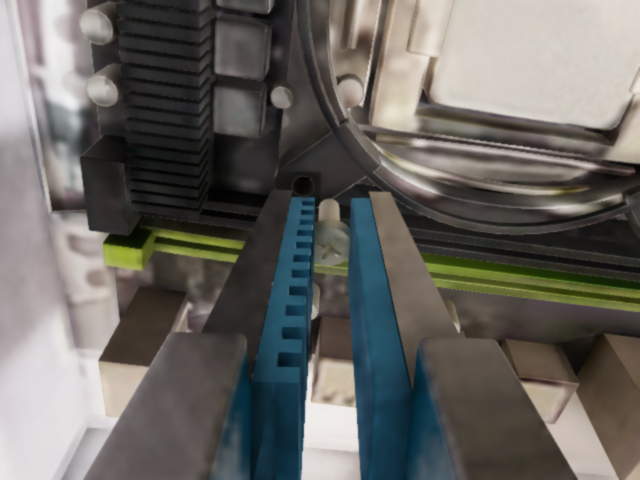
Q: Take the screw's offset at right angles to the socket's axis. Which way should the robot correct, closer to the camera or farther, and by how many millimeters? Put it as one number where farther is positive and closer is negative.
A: -1.7 mm

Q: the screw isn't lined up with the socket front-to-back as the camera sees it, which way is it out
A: back, away from the camera

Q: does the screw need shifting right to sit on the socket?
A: no
